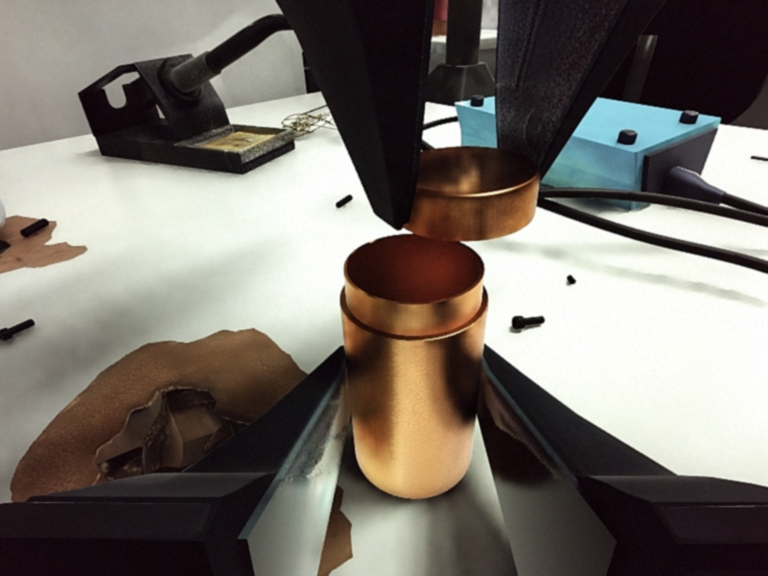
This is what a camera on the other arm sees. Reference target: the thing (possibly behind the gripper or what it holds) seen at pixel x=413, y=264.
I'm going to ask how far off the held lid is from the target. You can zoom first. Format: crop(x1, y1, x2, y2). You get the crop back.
crop(270, 20, 670, 420)
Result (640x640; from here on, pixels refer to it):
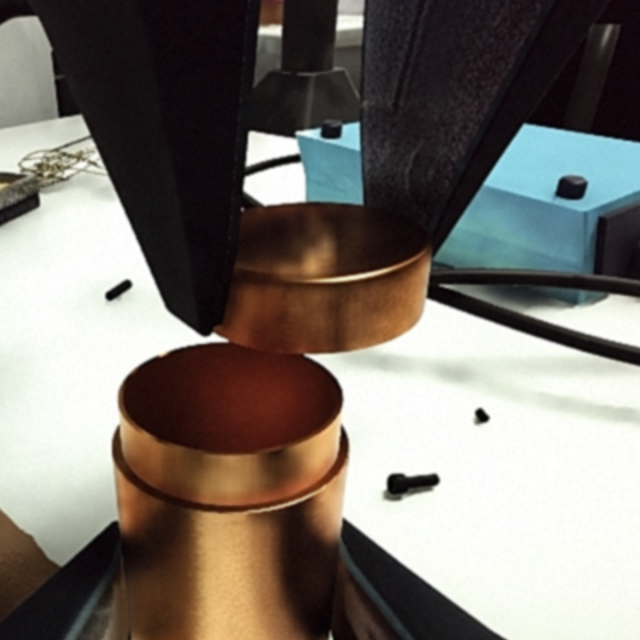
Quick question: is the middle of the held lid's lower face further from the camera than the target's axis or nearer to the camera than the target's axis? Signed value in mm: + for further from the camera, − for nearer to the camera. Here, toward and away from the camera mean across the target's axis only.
16
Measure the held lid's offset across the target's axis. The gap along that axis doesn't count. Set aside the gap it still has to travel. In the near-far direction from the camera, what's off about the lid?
It's too far from the camera.
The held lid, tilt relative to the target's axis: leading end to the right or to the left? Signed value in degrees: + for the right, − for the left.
1
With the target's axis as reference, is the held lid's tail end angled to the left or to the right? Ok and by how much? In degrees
Left, 1°
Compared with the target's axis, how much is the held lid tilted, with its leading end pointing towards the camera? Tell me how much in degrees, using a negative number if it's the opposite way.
-1
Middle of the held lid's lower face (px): [306, 302]
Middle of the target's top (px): [229, 391]
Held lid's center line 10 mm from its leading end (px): [308, 236]
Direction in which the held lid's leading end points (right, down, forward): [0.06, 0.83, 0.55]
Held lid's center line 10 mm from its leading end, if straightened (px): [310, 236]
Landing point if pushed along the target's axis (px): [304, 340]
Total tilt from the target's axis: 1°
